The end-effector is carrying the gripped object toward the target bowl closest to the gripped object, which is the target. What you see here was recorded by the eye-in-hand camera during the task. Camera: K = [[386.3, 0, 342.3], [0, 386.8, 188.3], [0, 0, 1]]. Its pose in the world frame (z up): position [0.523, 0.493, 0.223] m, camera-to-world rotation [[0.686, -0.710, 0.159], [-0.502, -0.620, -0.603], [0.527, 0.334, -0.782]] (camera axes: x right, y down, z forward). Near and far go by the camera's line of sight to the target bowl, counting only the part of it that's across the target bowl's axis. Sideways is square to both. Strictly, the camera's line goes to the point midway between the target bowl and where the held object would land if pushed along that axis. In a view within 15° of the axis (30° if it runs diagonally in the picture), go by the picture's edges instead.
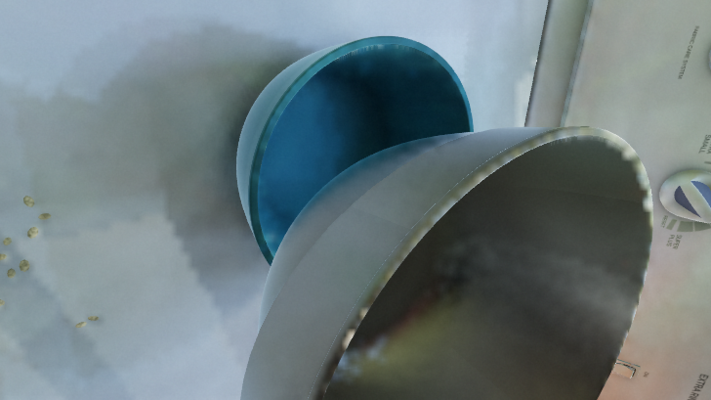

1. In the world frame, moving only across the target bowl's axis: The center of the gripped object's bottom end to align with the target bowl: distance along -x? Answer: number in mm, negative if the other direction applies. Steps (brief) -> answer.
Move down in the image ≈ -29.6 mm, along [-0.97, -0.23, 0.00]
Move farther from the camera ≈ 11.1 mm, along [0.23, -0.97, 0.00]
x: -29.6 × -0.97 + 11.1 × 0.23 = 31.3 mm
Answer: -31.3

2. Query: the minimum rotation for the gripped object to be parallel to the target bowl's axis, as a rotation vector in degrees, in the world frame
[3, -2, 0]

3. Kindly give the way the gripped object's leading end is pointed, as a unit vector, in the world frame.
[-0.03, -0.05, -1.00]

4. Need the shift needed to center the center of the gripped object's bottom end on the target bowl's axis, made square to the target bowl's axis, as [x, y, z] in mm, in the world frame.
[31.4, -4.0, 0.0]

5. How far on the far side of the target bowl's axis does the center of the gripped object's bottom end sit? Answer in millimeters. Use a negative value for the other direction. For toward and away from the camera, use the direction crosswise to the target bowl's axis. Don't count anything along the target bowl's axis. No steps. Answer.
-11.1

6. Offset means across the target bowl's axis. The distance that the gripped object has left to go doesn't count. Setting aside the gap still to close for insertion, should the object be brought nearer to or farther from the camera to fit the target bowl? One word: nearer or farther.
farther

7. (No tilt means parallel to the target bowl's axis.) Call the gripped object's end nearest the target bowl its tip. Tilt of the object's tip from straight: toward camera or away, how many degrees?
Away, 2°

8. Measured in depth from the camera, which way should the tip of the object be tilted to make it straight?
Toward the camera

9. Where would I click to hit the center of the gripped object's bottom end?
(368, 263)

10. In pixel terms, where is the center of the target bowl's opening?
(380, 180)

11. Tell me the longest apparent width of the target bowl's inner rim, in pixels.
260 px

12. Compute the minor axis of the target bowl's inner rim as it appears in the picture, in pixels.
196 px

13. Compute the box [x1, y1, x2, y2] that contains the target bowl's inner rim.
[256, 44, 469, 292]

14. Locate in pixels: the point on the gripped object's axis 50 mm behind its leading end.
(482, 351)

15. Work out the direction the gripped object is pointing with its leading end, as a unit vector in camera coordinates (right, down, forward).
[-0.52, -0.28, 0.80]

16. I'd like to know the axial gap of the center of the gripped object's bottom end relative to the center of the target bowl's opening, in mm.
31.0 mm

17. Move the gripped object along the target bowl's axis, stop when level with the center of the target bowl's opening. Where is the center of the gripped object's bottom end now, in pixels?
(325, 227)

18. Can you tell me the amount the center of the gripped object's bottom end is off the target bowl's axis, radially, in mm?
31.7 mm
